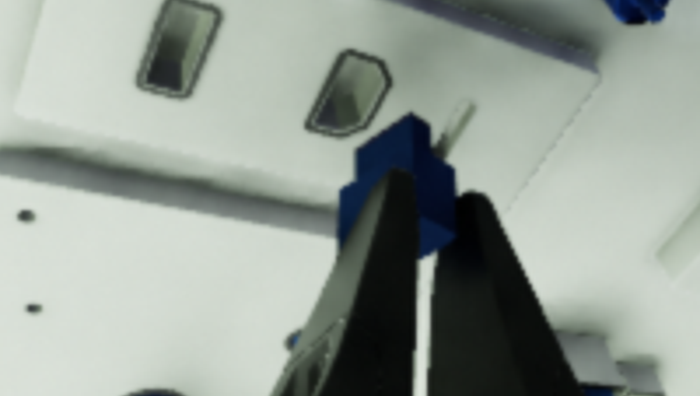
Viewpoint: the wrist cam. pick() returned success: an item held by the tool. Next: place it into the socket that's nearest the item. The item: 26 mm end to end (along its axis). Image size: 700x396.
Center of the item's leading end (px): (395, 139)
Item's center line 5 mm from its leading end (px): (396, 158)
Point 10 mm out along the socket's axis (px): (358, 125)
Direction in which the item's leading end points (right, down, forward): [-0.05, -0.78, 0.62]
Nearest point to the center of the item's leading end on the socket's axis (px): (361, 137)
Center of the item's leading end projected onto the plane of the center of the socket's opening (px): (383, 99)
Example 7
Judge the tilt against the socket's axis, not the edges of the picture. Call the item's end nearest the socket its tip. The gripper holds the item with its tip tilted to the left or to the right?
The tip is tilted to the right.
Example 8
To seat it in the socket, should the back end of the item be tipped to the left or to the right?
right
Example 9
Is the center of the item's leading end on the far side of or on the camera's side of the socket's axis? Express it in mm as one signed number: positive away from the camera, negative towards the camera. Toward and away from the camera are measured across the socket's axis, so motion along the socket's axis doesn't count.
+3.0
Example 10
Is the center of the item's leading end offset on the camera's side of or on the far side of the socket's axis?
Far side
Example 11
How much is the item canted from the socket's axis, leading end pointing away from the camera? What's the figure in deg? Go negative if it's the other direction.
-9
